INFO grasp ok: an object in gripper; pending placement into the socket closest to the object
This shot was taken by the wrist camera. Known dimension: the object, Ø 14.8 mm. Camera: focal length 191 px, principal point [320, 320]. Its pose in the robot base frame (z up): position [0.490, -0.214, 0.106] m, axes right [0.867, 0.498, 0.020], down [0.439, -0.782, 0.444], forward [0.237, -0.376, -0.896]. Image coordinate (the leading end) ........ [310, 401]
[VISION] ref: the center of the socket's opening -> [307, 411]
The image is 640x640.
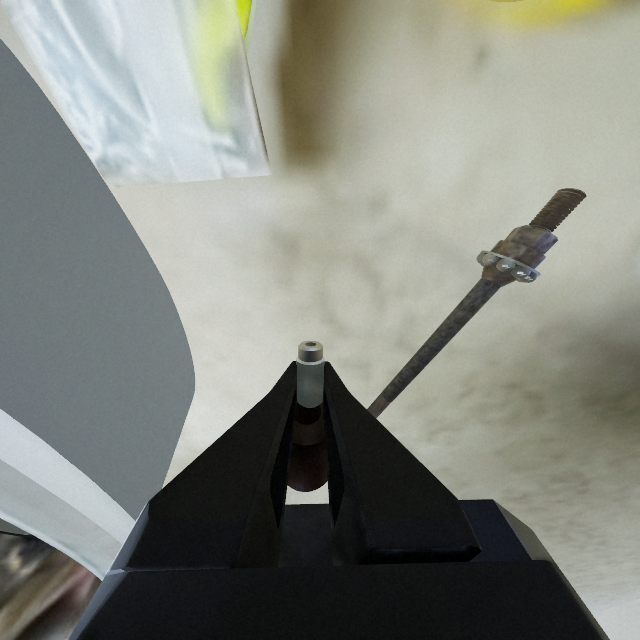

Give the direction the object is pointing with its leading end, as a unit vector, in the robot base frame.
[0.46, -0.86, 0.22]

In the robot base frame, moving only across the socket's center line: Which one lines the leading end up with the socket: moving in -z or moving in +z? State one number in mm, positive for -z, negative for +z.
0

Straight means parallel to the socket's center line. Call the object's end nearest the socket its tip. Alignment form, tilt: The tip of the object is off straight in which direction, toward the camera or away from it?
The tip is off straight by 13° toward the camera.

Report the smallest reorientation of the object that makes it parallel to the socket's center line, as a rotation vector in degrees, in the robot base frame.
[11, 6, 0]

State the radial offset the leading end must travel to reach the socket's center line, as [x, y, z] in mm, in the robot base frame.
[-1.5, -0.8, -0.4]

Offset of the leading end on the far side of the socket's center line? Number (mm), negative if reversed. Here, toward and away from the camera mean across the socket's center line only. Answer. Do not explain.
0
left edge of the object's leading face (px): [297, 401]
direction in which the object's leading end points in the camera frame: [-0.02, 0.97, 0.23]
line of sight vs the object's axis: 53°
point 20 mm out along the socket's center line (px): [307, 385]
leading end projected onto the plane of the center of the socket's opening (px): [309, 411]
